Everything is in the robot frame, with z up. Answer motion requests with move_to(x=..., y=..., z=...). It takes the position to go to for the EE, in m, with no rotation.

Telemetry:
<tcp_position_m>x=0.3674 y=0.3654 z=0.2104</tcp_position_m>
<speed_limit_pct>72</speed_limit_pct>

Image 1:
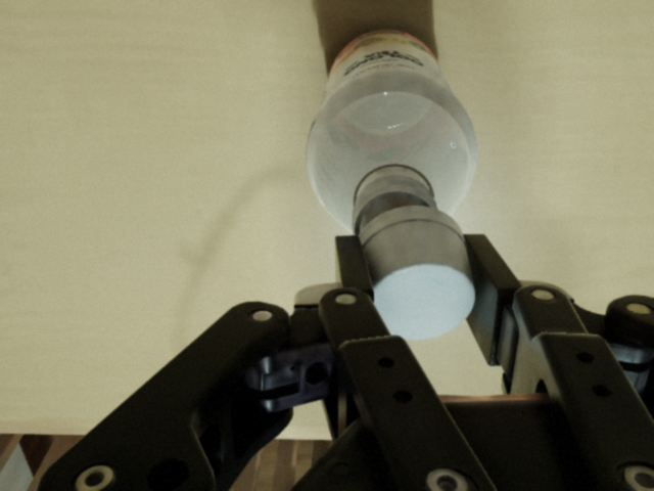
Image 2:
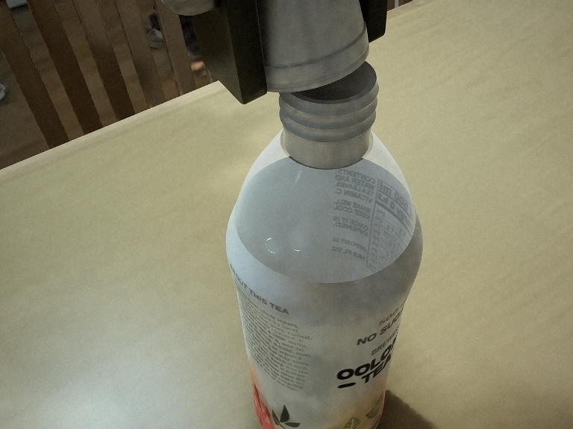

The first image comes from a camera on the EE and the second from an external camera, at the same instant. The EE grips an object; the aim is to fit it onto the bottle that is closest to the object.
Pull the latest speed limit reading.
72%
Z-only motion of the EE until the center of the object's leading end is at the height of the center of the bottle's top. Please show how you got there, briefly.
Now at x=0.3674 y=0.3654 z=0.2104
Move by x=0.0000 y=0.0000 z=-0.0036
x: 0.3674 + 0.0000 = 0.3674
y: 0.3654 + 0.0000 = 0.3654
z: 0.2104 - 0.0036 = 0.2068
Answer: move_to(x=0.3674, y=0.3654, z=0.2068)
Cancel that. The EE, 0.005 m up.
move_to(x=0.3674, y=0.3654, z=0.2154)
